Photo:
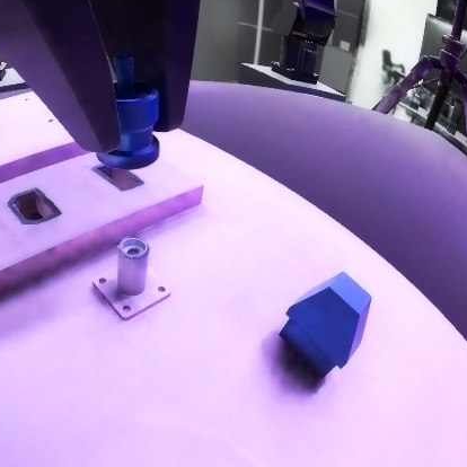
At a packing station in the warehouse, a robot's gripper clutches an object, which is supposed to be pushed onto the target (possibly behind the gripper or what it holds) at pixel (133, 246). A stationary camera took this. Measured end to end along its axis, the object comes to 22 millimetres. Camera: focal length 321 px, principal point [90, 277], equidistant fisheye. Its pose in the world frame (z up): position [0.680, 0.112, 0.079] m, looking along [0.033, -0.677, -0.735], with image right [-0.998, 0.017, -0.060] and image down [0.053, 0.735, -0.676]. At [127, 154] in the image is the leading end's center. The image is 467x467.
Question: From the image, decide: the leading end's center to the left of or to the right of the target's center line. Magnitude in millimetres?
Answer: left, 1.9 mm
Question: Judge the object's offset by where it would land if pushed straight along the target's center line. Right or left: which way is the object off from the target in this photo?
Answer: It's off to the left.
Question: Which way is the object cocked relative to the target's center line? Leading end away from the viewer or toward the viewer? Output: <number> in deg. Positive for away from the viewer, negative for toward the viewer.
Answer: 5.1
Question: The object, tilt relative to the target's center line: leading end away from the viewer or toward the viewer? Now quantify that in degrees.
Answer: away, 5.1°
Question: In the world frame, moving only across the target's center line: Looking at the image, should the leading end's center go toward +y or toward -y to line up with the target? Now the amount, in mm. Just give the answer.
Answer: +y, 2.9 mm
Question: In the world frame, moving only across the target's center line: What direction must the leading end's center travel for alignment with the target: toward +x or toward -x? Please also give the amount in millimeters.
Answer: -x, 1.5 mm
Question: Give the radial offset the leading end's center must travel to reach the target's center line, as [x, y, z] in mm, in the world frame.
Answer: [-1.5, 2.9, 0.0]
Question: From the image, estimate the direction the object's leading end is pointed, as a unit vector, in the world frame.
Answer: [-0.04, -0.09, -1.00]
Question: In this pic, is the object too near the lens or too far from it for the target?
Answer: Too far
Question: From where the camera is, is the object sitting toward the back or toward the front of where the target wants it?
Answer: back
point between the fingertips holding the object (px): [134, 137]
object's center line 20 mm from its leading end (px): [124, 66]
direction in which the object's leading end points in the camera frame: [0.10, 0.61, 0.79]
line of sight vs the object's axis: 59.4°
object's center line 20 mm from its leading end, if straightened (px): [127, 64]
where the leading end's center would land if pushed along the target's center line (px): [126, 239]
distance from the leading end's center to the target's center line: 3.3 mm
